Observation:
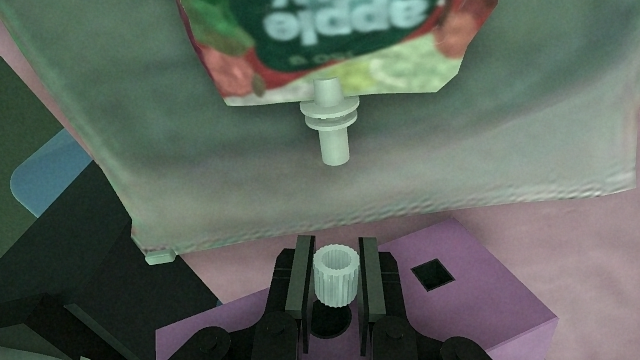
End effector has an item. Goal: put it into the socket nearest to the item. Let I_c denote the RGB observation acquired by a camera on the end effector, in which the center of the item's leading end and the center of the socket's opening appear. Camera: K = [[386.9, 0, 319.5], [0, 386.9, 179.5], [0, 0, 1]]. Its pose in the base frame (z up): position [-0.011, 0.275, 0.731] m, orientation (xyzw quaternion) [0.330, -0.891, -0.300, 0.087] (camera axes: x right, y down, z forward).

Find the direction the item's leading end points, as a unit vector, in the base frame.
[-0.64, 0.76, 0.12]

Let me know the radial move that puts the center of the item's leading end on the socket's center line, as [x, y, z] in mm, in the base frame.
[3.3, 3.7, -0.1]
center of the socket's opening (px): [327, 316]
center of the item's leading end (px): [335, 293]
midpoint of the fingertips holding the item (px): [336, 266]
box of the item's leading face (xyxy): [315, 279, 356, 309]
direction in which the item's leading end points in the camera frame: [0.01, 0.87, 0.49]
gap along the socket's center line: 14.7 mm
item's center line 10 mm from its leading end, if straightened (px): [332, 276]
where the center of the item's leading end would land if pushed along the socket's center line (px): [339, 316]
